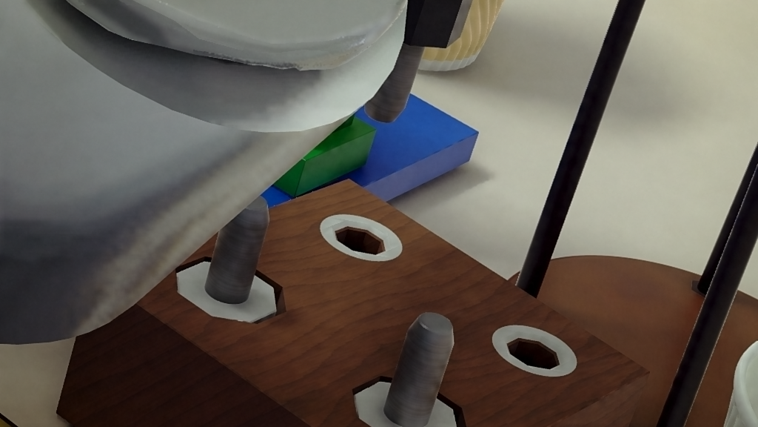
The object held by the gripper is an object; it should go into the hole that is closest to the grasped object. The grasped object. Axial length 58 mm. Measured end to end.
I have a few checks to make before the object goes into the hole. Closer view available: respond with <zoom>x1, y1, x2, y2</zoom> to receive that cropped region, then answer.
<zoom>180, 0, 520, 340</zoom>
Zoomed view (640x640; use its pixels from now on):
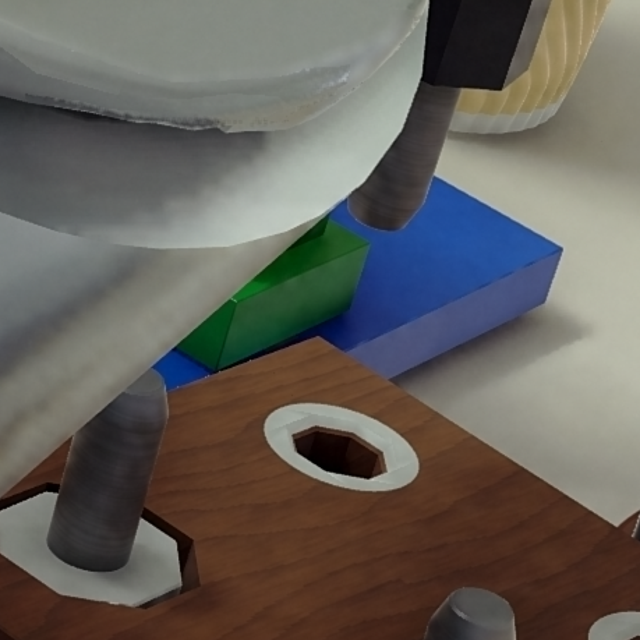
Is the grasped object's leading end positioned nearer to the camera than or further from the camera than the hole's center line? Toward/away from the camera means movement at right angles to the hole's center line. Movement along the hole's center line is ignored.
Further
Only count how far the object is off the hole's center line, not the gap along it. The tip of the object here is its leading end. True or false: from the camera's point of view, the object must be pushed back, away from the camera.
False
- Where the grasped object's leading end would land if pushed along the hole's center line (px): [310, 424]
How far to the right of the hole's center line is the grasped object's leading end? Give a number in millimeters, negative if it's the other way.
-4.6
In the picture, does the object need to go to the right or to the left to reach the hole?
It needs to go to the right.
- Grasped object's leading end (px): [376, 217]
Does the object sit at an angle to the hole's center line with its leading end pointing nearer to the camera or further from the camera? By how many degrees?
0°
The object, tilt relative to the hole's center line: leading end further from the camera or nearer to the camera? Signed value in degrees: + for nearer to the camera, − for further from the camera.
0
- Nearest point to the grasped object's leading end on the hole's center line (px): [408, 239]
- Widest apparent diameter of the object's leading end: 67 px
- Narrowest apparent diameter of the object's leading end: 28 px
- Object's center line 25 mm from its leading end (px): [435, 38]
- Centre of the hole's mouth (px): [341, 446]
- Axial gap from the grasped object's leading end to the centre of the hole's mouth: 30.2 mm
